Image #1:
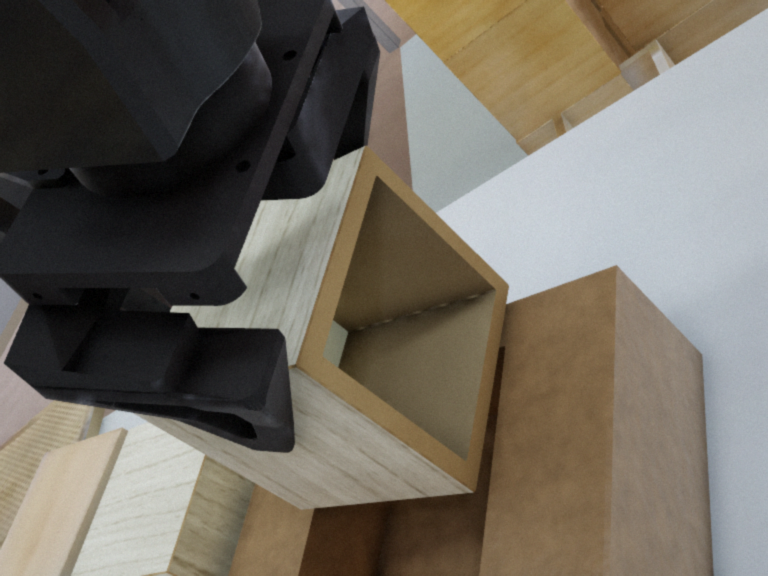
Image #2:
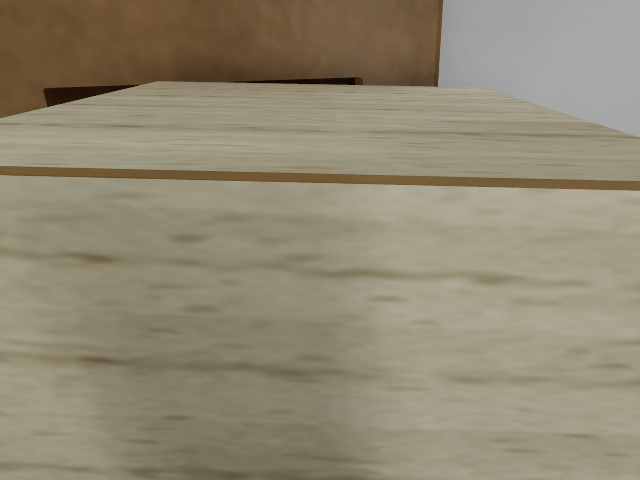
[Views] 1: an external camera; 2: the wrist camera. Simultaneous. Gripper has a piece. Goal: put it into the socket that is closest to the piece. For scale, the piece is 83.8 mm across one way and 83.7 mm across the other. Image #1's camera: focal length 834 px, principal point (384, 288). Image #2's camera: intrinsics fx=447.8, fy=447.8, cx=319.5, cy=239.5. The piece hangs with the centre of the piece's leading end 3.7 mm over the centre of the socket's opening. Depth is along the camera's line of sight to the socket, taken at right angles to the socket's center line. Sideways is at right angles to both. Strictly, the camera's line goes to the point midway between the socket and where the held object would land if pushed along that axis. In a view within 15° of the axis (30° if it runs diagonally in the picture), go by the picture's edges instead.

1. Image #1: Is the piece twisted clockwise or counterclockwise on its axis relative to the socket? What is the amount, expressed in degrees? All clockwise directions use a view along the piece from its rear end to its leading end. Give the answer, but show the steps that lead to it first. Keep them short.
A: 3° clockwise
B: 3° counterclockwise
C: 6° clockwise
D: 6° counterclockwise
Across its leading end, its midline runs from (381, 502) to (425, 308)
Matched to the socket, that would run from (385, 501) to (421, 310)
So it's rolled about 3° clockwise
Answer: A
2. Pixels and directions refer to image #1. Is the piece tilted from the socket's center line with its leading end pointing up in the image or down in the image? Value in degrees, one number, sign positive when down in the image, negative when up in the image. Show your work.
Leading end at (404, 398)
50 mm back along its center line: (315, 331)
If it were straight, that would be at (311, 332)
The difference has a component of 2.7 px up in the image
At about 2.86 px/mm, that's 2.7 / 2.86 = 0.9 mm
Its rear end leans asin(0.9 / 50) = 1° that way, so its leading end points down in the image
Answer: 1
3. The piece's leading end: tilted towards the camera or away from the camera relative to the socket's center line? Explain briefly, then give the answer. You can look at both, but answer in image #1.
Leading end at (404, 398)
50 mm back along its center line: (315, 331)
If it were straight, that would be at (311, 332)
The difference has a component of 2.8 px towards the camera
At about 1.39 px/mm, that's 2.8 / 1.39 = 2.0 mm
Its rear end leans asin(2.0 / 50) = 2° that way, so its leading end points away from the camera
Answer: away
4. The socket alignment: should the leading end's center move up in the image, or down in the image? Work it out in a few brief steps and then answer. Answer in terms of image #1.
Leading end at (404, 398), socket at (398, 474)
Gap along the axis ≈ 3.7 mm
Pushed straight in, it lands at (410, 403)
Its miss has a component of 66.3 px up in the image
Scale that way ≈ 2.7 px/mm
Offset = 66.3 / 2.7 = 24.6 mm
Answer: down
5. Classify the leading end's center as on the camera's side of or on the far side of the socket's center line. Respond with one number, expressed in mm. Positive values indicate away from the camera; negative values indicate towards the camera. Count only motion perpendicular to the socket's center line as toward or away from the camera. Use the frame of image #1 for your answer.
16.9
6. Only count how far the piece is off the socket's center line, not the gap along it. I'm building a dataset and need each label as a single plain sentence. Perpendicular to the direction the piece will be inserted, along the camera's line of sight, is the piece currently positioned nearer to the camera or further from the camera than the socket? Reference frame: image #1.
It is positioned further from the camera.
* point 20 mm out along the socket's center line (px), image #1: (360, 450)
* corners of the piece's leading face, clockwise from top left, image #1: (352, 329), (510, 284), (476, 493), (301, 510)
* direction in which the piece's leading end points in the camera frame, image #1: [0.64, 0.54, 0.55]
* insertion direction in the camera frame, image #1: [0.67, 0.54, 0.51]
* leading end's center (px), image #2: (317, 235)
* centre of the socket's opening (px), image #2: (219, 233)
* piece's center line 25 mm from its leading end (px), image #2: (314, 276)
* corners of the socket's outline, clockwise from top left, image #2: (42, 88), (362, 77), (362, 351), (108, 354)
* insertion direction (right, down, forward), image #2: [0.02, -0.37, 0.93]
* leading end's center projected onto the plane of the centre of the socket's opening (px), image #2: (317, 230)
